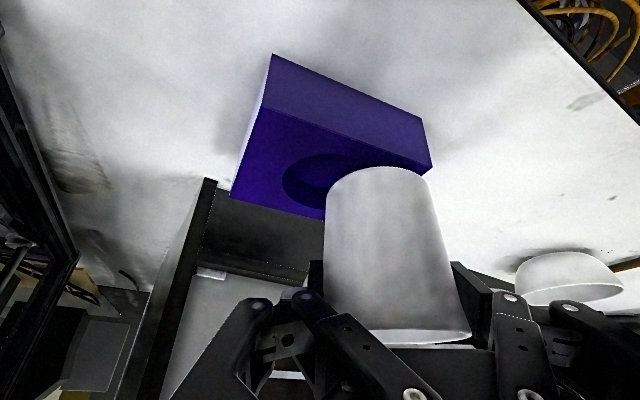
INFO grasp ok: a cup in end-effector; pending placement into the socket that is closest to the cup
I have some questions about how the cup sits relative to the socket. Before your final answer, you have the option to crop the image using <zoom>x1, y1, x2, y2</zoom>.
<zoom>180, 40, 540, 400</zoom>
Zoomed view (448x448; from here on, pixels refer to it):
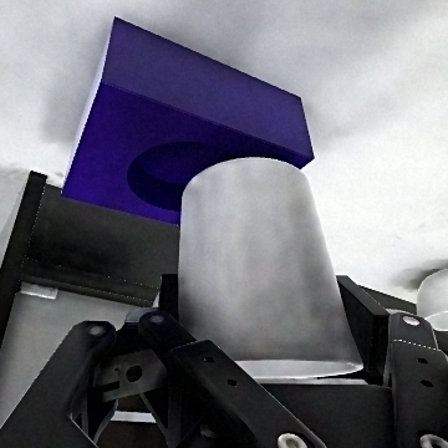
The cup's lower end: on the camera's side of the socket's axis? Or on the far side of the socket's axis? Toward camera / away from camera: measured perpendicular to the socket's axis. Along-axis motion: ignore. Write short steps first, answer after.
Leading end at (244, 191), socket at (186, 181)
Gap along the axis ≈ 12.8 mm
Pushed straight in, it lands at (242, 171)
Its miss has a component of 8.1 px towards the camera
Scale that way ≈ 1.09 px/mm
Offset = 8.1 / 1.09 = 7.4 mm
Final answer: camera's side
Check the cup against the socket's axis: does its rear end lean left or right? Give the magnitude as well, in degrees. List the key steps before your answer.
Leading end at (244, 191)
50 mm back along its center line: (254, 289)
If it were straight, that would be at (252, 288)
The difference has a component of 1.9 px right
At about 2.36 px/mm, that's 1.9 / 2.36 = 0.8 mm
Its rear end leans asin(0.8 / 50) = 1° that way, so its leading end points left
Final answer: right, 1°
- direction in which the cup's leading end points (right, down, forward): [0.01, -0.86, 0.52]
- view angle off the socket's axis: 55°
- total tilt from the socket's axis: 2°
